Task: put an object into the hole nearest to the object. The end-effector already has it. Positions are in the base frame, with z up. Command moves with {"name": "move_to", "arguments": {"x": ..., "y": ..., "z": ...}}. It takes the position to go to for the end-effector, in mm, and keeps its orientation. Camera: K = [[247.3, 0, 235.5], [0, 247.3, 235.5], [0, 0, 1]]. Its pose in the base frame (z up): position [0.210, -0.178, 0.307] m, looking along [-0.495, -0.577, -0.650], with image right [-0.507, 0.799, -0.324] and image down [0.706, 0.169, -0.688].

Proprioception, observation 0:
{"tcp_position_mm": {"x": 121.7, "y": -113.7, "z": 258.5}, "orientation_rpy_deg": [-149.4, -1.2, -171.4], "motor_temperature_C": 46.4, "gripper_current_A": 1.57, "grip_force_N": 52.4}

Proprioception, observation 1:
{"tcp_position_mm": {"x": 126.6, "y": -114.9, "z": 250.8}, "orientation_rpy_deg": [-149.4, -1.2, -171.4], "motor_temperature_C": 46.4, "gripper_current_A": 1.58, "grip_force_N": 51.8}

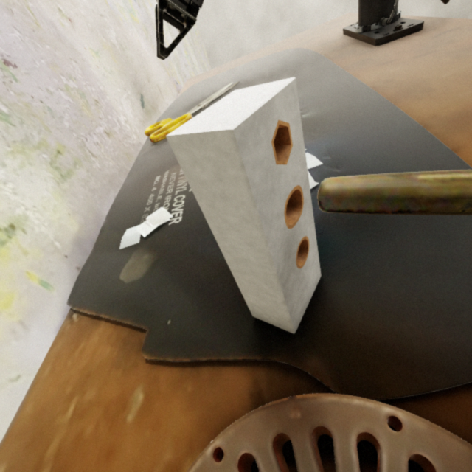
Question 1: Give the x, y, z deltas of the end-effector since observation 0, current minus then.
{"x": 4.9, "y": -1.2, "z": -7.7}

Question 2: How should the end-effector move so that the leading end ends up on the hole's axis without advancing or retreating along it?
{"name": "move_to", "arguments": {"x": 129.4, "y": -114.9, "z": 246.6}}

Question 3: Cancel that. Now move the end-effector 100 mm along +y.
{"name": "move_to", "arguments": {"x": 126.6, "y": -14.9, "z": 250.8}}
